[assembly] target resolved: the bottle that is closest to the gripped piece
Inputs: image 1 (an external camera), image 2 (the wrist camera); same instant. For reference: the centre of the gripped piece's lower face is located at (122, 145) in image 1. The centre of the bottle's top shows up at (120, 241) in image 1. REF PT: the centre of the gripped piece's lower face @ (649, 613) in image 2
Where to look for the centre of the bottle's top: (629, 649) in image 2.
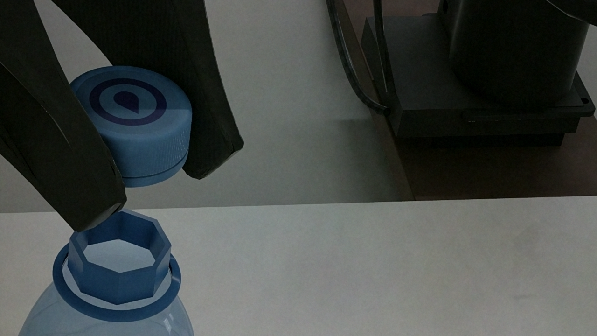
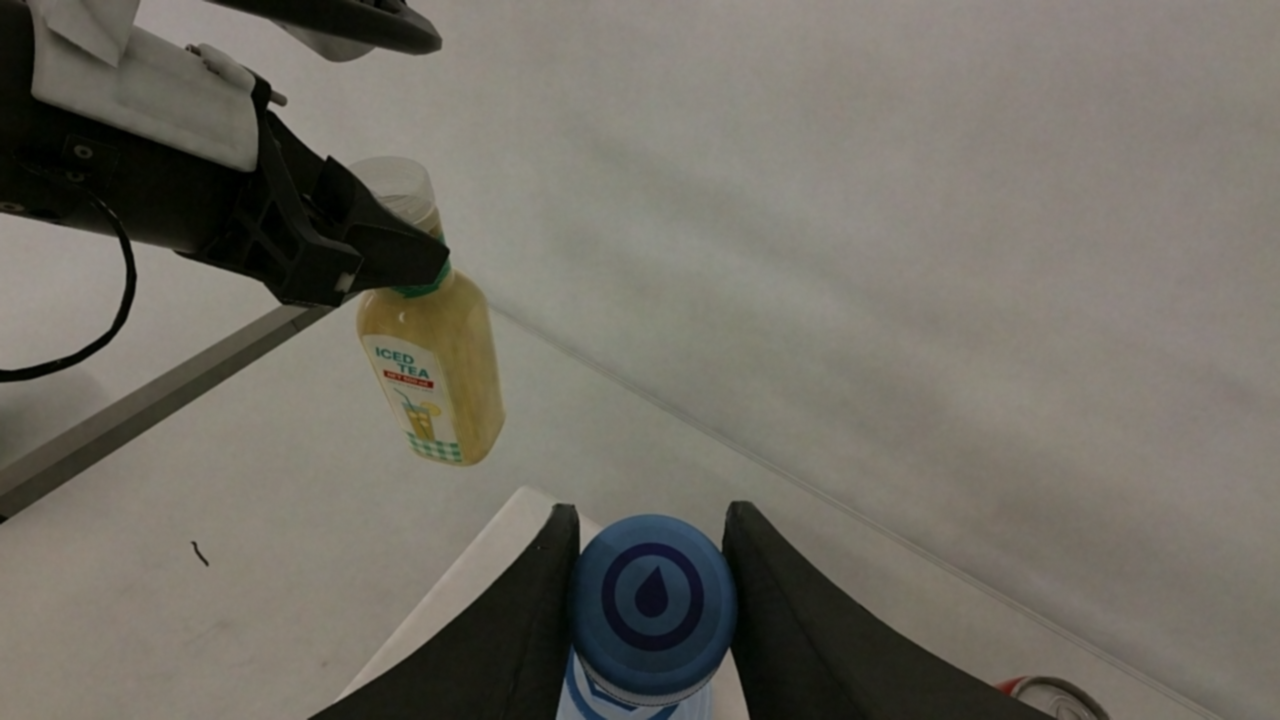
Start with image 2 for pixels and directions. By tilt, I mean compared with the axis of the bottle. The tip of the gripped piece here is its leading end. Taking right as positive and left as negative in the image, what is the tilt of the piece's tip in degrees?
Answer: 1.7°
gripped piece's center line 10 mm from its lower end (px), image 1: (126, 112)
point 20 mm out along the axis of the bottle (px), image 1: (127, 182)
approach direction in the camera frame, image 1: [-0.15, 0.75, 0.65]
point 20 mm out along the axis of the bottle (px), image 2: (632, 629)
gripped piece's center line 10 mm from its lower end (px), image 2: (651, 598)
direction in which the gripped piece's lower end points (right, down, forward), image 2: [-0.02, 0.63, 0.77]
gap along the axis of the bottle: 33.1 mm
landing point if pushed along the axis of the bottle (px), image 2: (640, 650)
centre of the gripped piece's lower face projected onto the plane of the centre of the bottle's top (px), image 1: (111, 245)
